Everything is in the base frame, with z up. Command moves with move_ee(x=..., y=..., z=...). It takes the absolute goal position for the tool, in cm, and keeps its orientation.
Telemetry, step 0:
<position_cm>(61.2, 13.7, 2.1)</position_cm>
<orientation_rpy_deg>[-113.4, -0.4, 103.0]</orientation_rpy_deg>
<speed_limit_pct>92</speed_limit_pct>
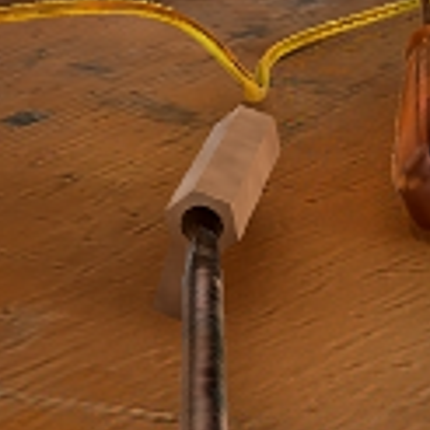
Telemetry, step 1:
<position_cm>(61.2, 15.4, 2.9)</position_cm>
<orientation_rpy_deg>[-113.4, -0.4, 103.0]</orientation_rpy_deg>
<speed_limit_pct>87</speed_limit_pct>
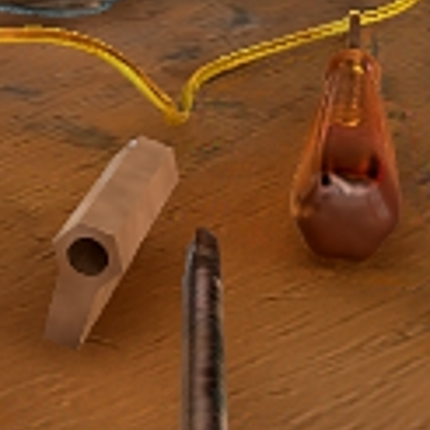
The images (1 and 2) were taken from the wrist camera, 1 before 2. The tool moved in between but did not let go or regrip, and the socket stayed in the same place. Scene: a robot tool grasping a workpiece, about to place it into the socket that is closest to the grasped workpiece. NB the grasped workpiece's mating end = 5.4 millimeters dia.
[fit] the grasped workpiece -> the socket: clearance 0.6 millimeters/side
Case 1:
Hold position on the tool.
move_ee(x=61.2, y=15.4, z=2.9)

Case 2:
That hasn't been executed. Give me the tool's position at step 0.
(61.2, 13.7, 2.1)
